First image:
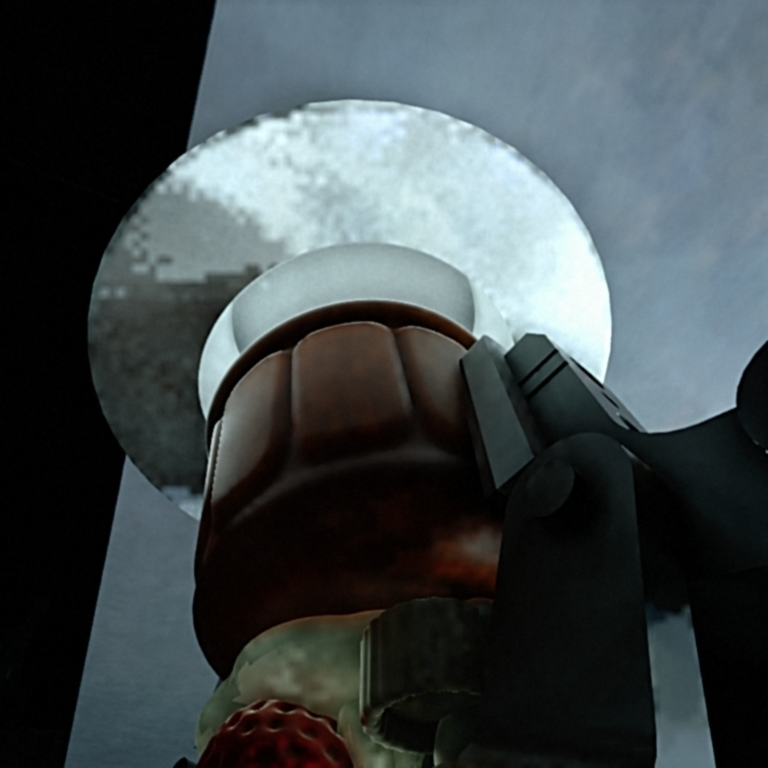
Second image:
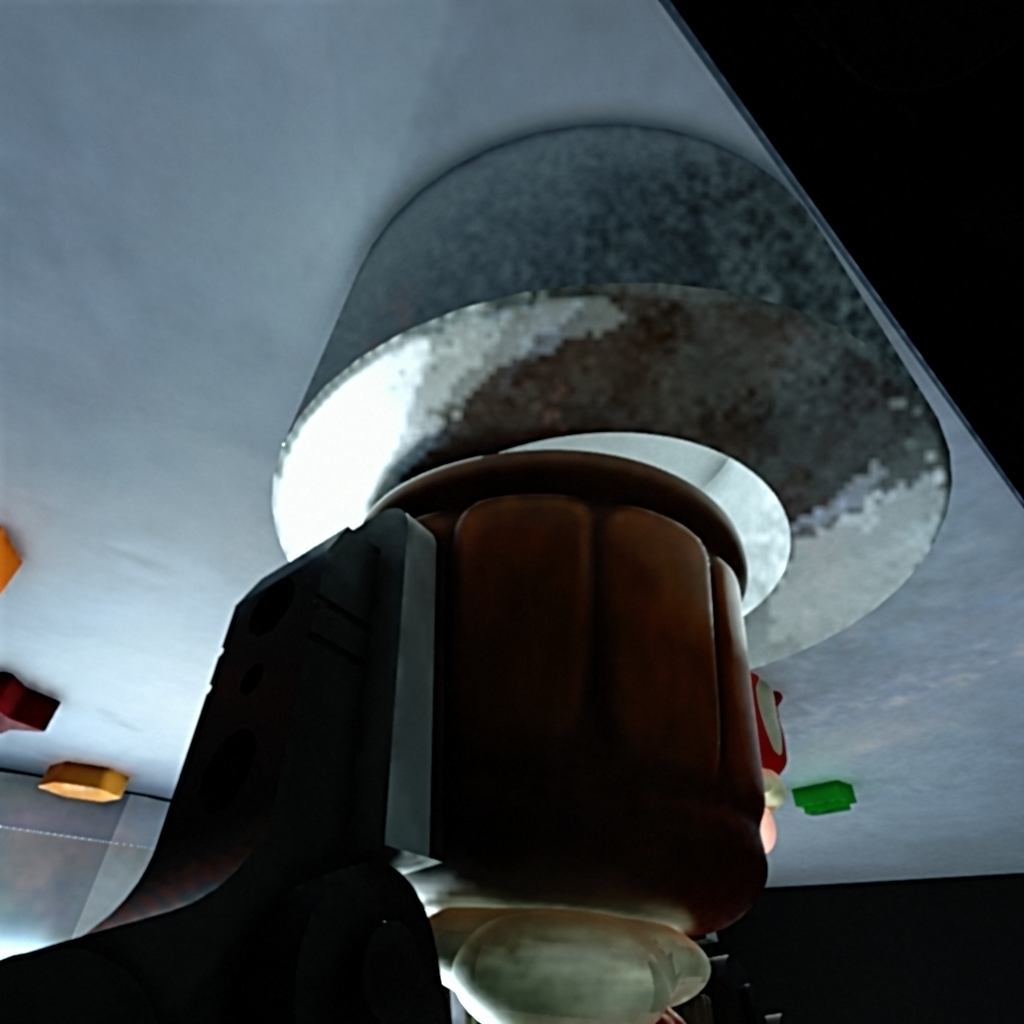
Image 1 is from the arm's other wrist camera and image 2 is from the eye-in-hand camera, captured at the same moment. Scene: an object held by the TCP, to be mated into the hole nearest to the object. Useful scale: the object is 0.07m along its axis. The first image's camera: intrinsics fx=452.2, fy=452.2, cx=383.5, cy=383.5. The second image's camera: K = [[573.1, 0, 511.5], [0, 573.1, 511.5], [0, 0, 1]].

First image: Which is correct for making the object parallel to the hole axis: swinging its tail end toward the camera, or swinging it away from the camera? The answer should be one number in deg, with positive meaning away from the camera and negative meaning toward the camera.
-1
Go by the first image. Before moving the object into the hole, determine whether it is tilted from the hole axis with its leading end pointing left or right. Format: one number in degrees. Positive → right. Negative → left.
-2
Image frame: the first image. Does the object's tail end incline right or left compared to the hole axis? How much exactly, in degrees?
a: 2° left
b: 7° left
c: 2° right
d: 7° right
c
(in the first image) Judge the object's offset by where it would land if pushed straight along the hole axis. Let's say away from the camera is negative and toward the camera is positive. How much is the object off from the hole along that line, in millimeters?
-8 mm
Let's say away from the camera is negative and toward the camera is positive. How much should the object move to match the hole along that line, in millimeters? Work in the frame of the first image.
+8 mm
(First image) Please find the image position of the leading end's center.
(364, 432)
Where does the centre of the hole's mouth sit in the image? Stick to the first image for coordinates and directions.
(363, 397)
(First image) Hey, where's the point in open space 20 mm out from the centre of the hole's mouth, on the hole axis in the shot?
(369, 459)
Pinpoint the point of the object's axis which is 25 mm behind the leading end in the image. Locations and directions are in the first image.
(377, 522)
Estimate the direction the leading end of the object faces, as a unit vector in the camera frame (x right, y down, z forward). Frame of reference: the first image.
[-0.13, -0.53, 0.84]
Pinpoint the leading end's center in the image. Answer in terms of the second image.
(548, 575)
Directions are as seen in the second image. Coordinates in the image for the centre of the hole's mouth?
(589, 574)
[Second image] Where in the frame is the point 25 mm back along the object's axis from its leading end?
(542, 725)
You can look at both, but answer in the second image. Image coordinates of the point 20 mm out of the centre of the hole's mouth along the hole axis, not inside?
(594, 684)
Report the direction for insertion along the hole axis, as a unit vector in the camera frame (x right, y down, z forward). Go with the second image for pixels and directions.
[0.05, -0.77, 0.63]
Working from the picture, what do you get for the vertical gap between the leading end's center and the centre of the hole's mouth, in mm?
2 mm
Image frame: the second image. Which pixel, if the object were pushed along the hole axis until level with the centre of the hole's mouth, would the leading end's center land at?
(548, 564)
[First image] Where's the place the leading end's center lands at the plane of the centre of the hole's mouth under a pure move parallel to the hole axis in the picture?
(363, 426)
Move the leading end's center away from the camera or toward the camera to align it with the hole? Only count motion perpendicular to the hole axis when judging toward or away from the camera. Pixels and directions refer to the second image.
away
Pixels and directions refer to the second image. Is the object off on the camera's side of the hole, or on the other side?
the camera's side
